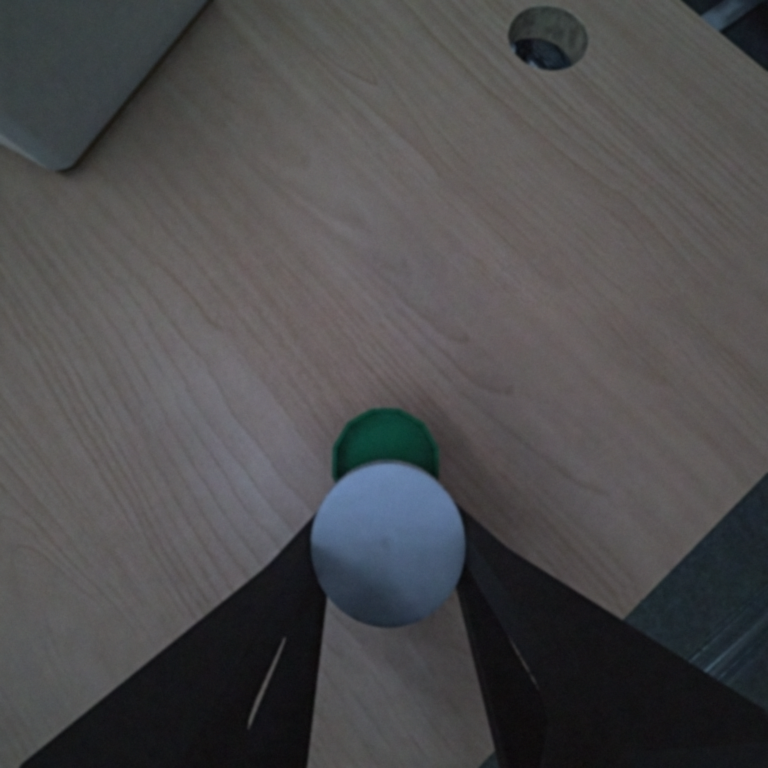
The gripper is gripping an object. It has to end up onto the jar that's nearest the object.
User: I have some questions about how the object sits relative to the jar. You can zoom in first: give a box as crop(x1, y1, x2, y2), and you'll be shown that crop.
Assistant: crop(180, 300, 620, 740)
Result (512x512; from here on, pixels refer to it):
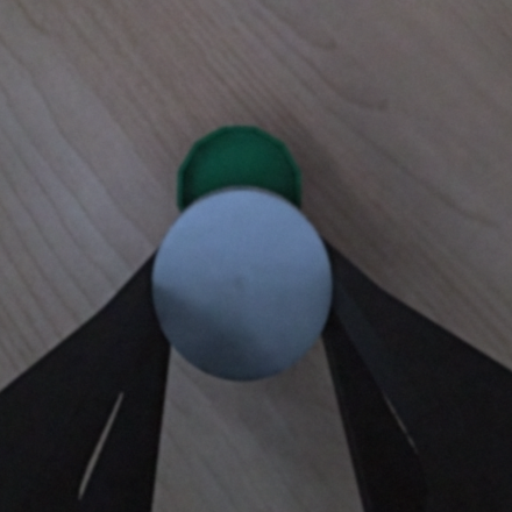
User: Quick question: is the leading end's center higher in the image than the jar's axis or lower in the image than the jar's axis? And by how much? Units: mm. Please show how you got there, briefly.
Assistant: Leading end at (241, 270), jar at (239, 188)
Gap along the axis ≈ 7.2 mm
Pushed straight on, it lands at (241, 262)
Its miss has a component of 74.5 px toward the bottom of the picture
Scale that way ≈ 3.85 px/mm
Offset = 74.5 / 3.85 = 19.4 mm
Final answer: 19.4 mm lower
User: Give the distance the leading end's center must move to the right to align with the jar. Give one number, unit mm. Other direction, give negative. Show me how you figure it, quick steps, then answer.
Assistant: Leading end at (241, 270), jar at (239, 188)
Gap along the axis ≈ 7.2 mm
Pushed straight on, it lands at (241, 262)
Its miss has a component of 2.1 px to the right
Scale that way ≈ 3.69 px/mm
Offset = 2.1 / 3.69 = 0.6 mm
Final answer: -0.6
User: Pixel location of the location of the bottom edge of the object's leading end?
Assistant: (241, 361)
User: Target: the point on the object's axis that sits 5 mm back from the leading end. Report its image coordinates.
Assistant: (242, 277)
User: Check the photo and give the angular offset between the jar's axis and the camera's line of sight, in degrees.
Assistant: 4
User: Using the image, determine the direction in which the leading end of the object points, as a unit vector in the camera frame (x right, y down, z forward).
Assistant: [0.00, 0.16, 0.99]
